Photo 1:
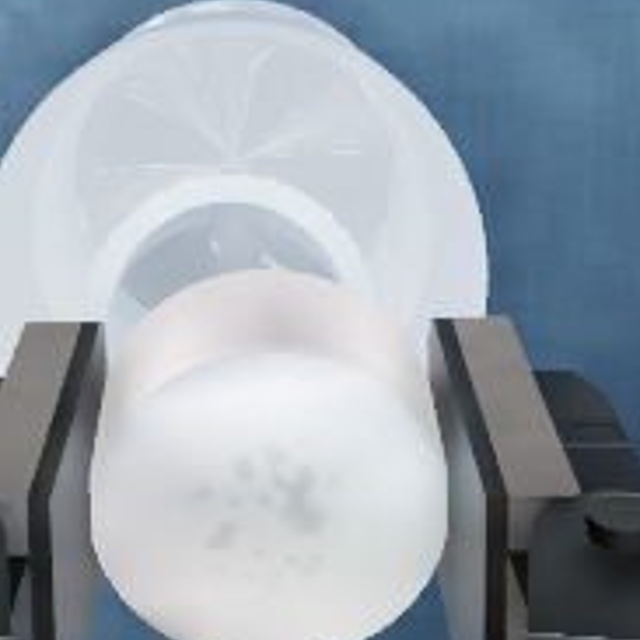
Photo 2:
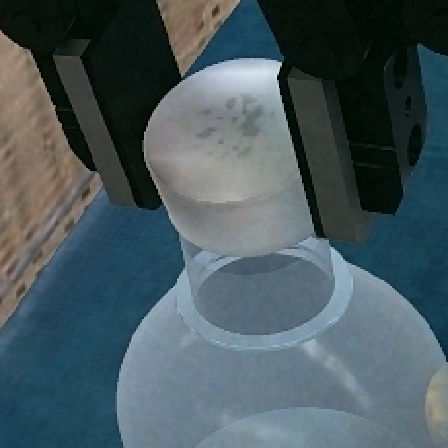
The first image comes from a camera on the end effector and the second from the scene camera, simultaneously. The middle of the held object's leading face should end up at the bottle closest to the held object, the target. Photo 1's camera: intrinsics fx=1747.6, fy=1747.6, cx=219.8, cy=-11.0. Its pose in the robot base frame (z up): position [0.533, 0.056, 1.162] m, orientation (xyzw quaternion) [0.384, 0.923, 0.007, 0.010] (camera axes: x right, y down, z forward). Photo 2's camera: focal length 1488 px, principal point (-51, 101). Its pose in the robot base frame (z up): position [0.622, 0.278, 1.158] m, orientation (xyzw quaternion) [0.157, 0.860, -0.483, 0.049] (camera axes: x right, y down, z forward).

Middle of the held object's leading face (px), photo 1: (266, 420)
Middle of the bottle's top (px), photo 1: (229, 320)
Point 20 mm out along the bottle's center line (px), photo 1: (227, 365)
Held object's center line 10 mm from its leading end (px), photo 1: (268, 481)
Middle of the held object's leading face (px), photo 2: (254, 183)
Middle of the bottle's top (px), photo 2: (262, 285)
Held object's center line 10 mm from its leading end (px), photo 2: (240, 145)
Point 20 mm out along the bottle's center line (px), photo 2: (247, 197)
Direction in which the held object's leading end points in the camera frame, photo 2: [0.36, 0.64, 0.68]
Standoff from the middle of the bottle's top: 26.4 mm
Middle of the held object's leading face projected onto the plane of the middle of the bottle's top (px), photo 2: (273, 302)
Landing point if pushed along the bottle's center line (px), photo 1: (263, 353)

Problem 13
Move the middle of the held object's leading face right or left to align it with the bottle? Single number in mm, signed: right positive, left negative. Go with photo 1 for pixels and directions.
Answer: -3.6

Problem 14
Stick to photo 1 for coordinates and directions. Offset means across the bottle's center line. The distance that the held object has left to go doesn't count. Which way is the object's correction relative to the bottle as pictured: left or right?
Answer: Left

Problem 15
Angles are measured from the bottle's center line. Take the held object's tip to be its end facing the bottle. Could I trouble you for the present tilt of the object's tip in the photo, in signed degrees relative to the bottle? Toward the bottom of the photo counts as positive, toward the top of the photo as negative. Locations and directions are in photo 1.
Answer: -15.1°

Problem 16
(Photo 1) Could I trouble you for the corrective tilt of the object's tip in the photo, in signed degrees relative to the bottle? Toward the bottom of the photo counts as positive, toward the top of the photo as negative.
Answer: +15.1°

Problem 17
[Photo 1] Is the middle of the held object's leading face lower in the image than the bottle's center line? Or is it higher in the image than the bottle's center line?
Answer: Lower

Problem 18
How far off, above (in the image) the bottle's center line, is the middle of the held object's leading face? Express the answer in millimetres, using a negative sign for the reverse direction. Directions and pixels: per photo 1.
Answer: -3.4

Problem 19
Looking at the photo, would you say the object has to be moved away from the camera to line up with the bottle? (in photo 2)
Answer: Yes
